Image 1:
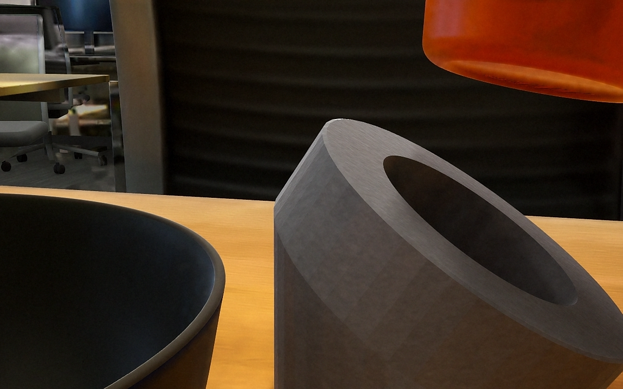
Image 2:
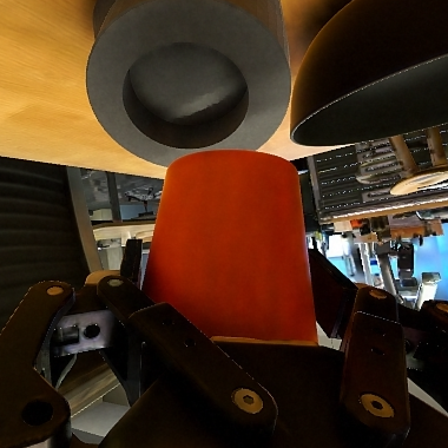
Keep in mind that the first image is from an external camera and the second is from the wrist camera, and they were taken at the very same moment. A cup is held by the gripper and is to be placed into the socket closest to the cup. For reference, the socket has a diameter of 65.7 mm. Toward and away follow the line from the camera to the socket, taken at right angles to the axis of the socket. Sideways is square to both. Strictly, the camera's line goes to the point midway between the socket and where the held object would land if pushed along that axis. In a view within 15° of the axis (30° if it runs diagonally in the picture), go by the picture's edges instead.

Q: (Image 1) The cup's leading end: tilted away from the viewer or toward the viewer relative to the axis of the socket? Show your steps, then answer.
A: If it were straight, the cup would be seen about 87° from end-on
It's seen about 97° from end-on
Its tail end leans 97 - 87 = 10° away from the viewer, so its leading end points toward the viewer
Final answer: toward

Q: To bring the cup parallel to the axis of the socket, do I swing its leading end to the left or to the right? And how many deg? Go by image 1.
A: 24 deg left

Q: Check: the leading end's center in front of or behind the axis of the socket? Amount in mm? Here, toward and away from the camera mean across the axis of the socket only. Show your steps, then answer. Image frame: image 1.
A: Image 1: leading end at (536, 82), socket at (479, 225)
Image 2: leading end at (230, 167), socket at (183, 103)
Let g be the gap along the axis, d the offset away from image 1's camera, and s the offset to the right in image 1
s ≈ -10.7 mm
In image 1 it looks 35.2 mm out along the axis: 0.97 g + 0.23 d + 0.01 s = 35.2
In image 2 it looks 25.4 mm across the axis (right is positive): -0.85 d - 0.53 s = 25.4
Solving: g = 41.9 mm, d = -23.2 mm
Final answer: 23.2 mm in front

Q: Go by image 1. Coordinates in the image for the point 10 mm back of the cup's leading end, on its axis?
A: (546, 40)

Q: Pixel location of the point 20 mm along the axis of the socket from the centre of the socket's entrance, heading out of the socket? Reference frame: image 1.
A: (523, 169)

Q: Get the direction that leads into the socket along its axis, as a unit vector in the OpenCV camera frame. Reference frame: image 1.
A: [-0.53, 0.78, 0.33]

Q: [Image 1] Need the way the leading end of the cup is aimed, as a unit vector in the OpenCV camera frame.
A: [-0.20, 0.98, 0.09]

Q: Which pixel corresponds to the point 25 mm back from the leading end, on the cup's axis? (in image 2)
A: (227, 222)

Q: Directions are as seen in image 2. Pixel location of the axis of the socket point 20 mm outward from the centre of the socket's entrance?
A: (179, 130)

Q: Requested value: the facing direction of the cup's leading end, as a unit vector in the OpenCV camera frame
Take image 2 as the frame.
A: [0.08, -0.99, 0.11]

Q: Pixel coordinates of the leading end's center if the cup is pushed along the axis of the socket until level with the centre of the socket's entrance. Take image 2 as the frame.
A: (233, 106)

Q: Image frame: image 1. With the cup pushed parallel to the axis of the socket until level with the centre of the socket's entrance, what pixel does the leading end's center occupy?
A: (434, 217)

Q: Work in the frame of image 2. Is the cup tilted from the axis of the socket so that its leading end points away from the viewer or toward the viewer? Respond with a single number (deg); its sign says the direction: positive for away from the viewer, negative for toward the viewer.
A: -26

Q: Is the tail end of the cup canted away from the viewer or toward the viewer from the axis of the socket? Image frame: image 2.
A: away

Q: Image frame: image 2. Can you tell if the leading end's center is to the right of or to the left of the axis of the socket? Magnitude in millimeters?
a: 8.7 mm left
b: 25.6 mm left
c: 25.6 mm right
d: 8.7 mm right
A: c

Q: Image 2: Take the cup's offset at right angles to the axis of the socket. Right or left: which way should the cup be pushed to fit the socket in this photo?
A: It should be pushed to the left.
